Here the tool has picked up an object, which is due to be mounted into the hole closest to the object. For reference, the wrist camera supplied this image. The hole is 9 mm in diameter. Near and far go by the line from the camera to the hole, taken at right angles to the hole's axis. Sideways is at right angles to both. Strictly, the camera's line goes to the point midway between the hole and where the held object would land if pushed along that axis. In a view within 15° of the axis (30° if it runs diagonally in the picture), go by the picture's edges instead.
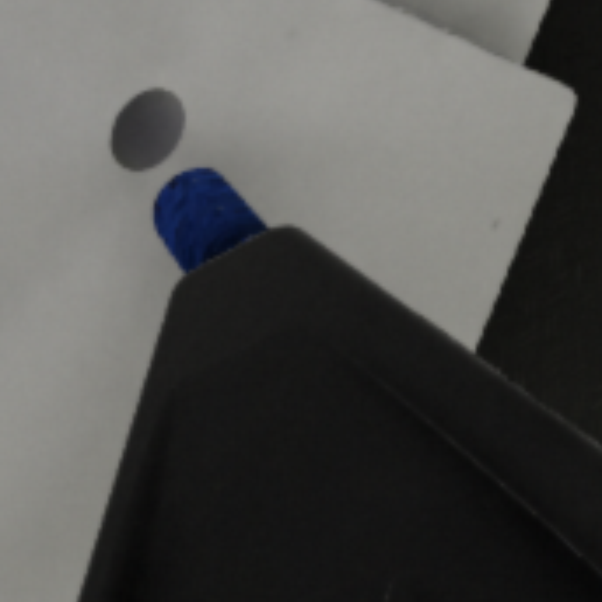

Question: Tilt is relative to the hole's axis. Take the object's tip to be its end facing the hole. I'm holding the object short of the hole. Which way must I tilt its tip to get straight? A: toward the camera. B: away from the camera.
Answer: A
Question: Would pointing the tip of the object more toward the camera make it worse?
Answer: No
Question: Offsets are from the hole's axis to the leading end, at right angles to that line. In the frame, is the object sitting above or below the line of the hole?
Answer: Below
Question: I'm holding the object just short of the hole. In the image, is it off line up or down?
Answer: down
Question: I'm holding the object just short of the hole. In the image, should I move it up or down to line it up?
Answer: up
